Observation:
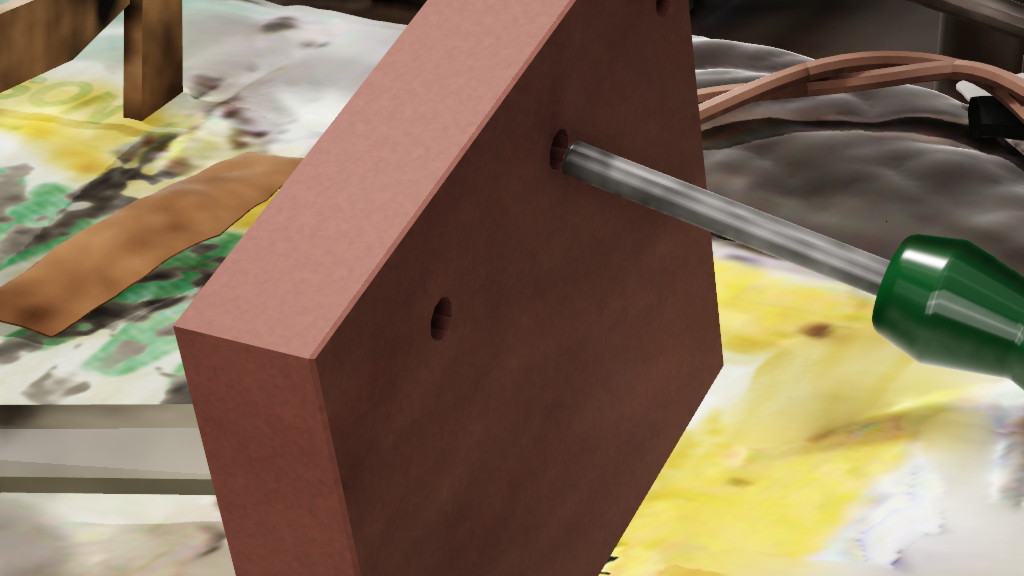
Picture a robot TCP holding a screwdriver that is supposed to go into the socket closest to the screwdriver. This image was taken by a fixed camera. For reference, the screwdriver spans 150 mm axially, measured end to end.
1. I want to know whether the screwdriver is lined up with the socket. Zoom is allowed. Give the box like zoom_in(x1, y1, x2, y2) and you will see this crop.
zoom_in(470, 70, 760, 360)
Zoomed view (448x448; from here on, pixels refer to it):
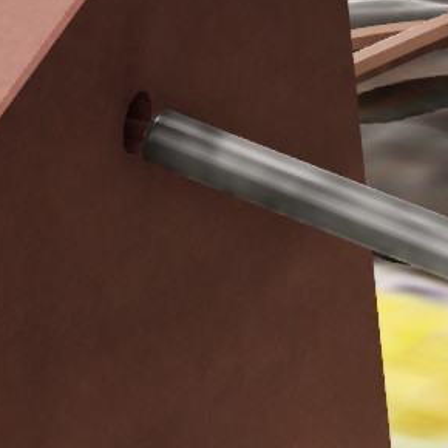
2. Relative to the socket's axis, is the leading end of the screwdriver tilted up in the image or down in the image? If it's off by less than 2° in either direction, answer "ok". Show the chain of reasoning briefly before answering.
Leading end at (151,133)
20 mm back along its center line: (350,210)
If it were straight, that would be at (353,175)
The difference has a component of 35.4 px down in the image
At about 11.18 px/mm, that's 35.4 / 11.18 = 3.2 mm
Its rear end leans asin(3.2 / 20) = 9° that way, so its leading end points up in the image
Final answer: Up
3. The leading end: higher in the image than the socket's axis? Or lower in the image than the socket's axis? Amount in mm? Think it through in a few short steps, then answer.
Leading end at (151,133), socket at (137,123)
Gap along the axis ≈ 1.3 mm
Pushed straight in, it lands at (138,130)
Its miss has a component of 6.9 px down in the image
Scale that way ≈ 11.0 px/mm
Offset = 6.9 / 11.0 = 0.6 mm
Final answer: Lower, 0.6 mm
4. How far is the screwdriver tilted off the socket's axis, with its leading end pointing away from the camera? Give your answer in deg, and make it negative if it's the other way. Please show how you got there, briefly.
If it were straight, the screwdriver would be seen about 67° from end-on
It's seen about 74° from end-on
Its rear end leans 74 - 67 = 7° away from the camera, so its leading end points toward the camera
Final answer: -7
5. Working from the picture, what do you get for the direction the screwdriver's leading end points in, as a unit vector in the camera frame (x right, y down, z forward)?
[-0.89, -0.36, 0.27]
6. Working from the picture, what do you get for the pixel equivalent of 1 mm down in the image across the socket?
11.0
